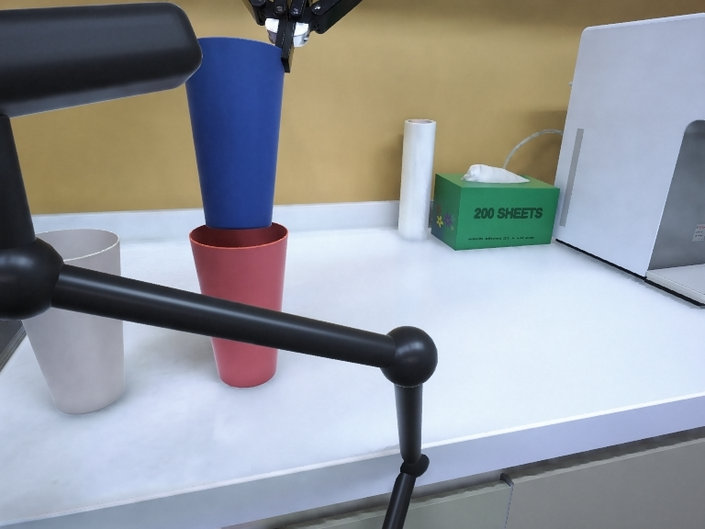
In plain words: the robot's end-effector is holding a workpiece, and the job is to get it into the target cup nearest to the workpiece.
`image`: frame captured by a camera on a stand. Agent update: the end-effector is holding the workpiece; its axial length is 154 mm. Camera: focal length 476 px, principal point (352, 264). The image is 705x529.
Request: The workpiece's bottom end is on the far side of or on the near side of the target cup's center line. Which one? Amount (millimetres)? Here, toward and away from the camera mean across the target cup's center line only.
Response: Can't tell exactly from this view: probably between 8 mm to the near side and 6 mm to the far side. I'd look again from closer, or from another side.
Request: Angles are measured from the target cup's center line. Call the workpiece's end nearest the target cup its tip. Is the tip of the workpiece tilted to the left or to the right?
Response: The tip is tilted to the left.
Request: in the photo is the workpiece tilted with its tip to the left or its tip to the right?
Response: left
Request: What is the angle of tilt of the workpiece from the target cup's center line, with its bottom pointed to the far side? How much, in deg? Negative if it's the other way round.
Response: -11
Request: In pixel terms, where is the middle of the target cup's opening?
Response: (239, 232)
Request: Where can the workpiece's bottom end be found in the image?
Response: (239, 226)
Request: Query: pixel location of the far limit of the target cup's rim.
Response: (238, 220)
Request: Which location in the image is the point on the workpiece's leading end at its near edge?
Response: (239, 229)
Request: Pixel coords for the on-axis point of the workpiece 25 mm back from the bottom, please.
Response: (238, 199)
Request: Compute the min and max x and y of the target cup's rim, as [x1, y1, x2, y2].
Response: [190, 219, 287, 248]
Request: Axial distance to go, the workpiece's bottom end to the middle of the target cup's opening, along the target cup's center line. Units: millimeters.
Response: 6 mm
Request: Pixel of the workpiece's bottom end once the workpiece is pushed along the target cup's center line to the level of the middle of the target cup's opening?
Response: (239, 232)
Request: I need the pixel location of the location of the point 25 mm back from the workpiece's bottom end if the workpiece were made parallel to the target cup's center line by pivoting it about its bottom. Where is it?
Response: (237, 200)
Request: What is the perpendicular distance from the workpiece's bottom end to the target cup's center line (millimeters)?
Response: 0
